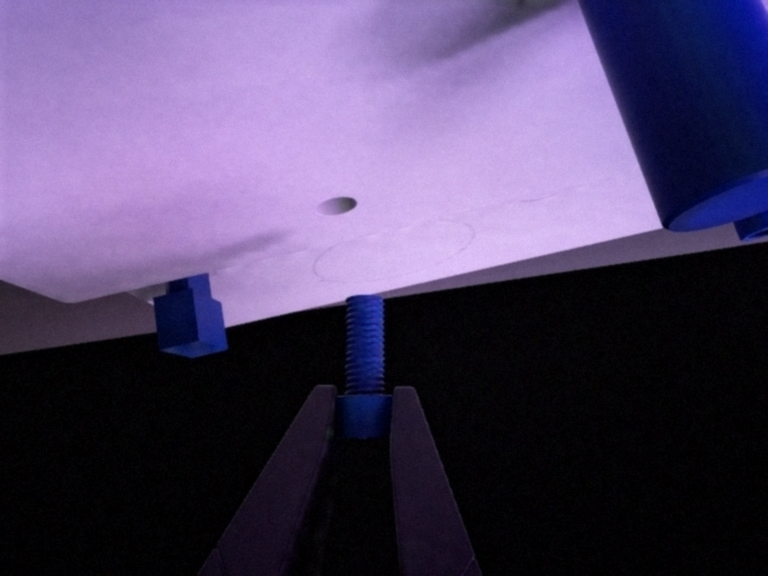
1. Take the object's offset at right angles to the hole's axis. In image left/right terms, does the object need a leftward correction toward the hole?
Yes
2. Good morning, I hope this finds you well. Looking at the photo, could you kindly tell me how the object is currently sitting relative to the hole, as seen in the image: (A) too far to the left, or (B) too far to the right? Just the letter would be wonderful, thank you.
B
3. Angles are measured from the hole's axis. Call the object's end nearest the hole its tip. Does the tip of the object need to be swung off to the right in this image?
No.
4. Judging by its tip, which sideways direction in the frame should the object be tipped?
Left
